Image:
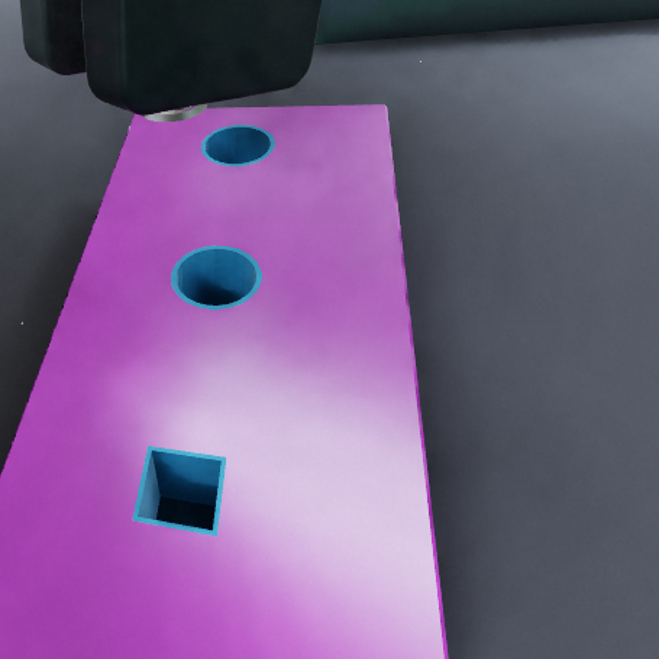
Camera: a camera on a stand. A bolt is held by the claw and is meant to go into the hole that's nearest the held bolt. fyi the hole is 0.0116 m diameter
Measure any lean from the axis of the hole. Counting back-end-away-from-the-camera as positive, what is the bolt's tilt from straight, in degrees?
6 degrees
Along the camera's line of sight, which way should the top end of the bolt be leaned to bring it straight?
Toward the camera
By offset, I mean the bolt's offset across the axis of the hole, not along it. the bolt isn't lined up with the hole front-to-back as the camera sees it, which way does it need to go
forward, toward the camera
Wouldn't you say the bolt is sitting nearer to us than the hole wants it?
No
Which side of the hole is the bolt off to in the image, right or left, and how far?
Left, 4.9 mm
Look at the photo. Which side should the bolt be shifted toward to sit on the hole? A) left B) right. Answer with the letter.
B
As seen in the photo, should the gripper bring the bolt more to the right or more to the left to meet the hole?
It should bring it more to the right.
